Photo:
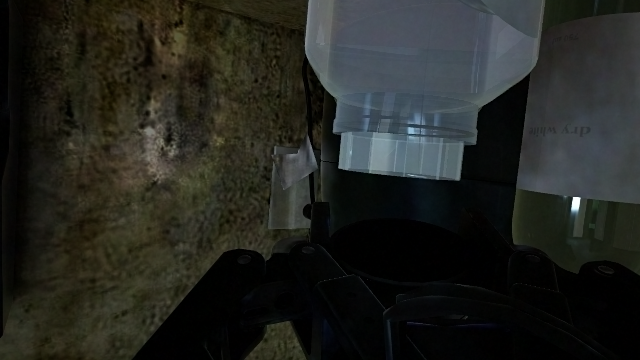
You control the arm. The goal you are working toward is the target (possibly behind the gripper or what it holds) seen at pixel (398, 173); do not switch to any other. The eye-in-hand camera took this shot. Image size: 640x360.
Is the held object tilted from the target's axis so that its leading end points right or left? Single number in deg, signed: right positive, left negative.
-2
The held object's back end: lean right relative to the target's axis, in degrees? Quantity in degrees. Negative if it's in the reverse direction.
+2
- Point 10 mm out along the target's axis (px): (395, 198)
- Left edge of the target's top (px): (338, 168)
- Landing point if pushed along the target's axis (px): (408, 176)
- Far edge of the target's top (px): (399, 171)
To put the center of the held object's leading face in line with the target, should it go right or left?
Left
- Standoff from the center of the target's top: 0.0266 m
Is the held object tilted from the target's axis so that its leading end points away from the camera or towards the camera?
Towards
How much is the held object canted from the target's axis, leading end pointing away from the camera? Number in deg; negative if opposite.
-14
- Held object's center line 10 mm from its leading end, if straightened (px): (397, 272)
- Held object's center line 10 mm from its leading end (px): (398, 269)
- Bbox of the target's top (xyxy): [339, 168, 460, 180]
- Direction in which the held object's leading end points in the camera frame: [0.01, -0.95, -0.30]
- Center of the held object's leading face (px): (400, 246)
